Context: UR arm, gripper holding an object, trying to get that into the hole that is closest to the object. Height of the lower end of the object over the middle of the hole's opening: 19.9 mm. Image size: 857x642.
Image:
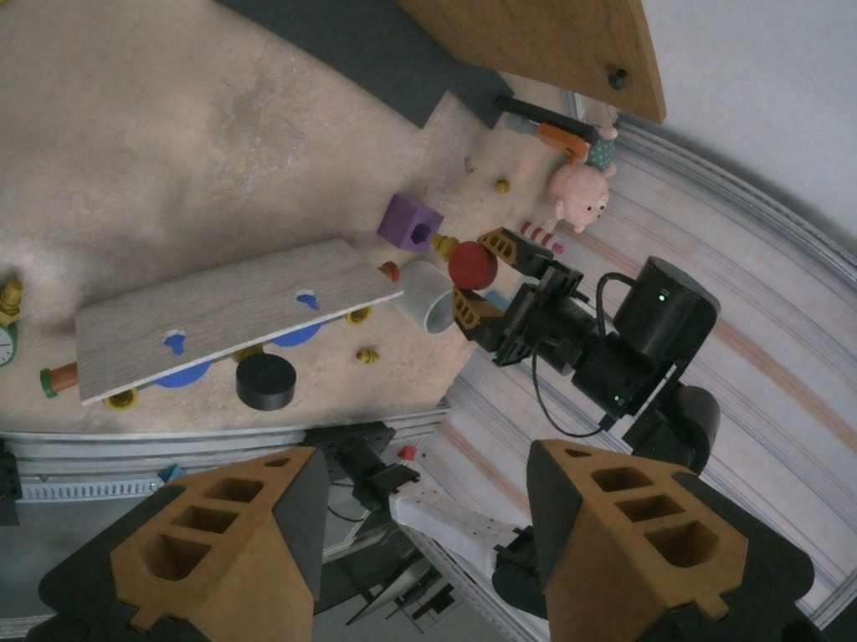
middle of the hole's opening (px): (420, 233)
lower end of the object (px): (433, 238)
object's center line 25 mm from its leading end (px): (449, 249)
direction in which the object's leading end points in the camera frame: [-0.64, -0.57, 0.51]
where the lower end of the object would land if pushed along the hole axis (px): (422, 230)
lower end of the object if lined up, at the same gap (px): (432, 241)
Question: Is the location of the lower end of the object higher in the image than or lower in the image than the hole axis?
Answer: higher
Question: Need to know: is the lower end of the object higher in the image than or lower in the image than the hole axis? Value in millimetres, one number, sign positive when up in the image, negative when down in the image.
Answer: 3
